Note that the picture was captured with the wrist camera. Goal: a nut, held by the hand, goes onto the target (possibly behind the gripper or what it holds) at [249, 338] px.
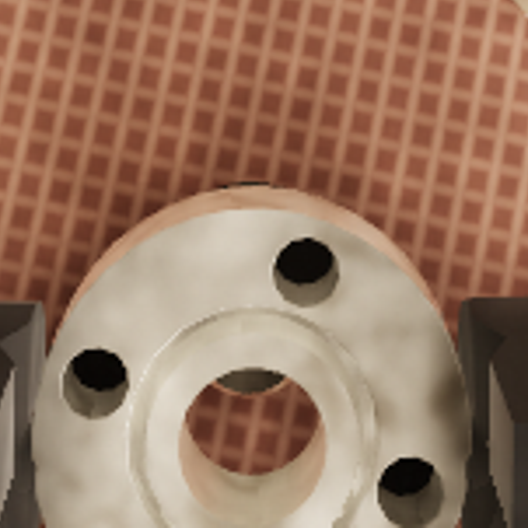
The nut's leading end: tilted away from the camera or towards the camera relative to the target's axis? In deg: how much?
1° towards
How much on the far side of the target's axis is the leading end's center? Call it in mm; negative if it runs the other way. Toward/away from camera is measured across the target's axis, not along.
4
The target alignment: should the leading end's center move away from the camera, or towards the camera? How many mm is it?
4 mm towards
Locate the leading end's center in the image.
(252, 401)
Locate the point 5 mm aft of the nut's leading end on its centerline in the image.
(252, 438)
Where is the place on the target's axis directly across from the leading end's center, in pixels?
(249, 342)
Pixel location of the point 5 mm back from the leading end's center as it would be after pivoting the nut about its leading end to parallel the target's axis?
(252, 436)
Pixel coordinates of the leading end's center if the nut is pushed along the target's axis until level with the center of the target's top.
(252, 396)
